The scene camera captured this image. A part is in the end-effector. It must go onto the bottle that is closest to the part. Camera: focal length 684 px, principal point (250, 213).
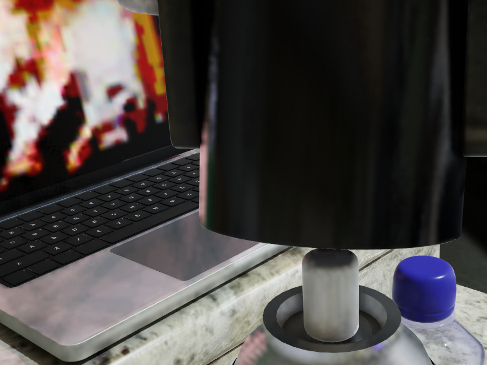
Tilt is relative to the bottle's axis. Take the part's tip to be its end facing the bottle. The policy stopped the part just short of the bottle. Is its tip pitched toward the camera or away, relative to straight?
Its tip is pitched toward the camera.

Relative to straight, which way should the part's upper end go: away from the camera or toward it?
Its upper end should go toward the camera.

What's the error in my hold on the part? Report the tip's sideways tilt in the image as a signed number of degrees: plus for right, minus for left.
-3°

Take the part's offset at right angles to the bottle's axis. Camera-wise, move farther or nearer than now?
Farther
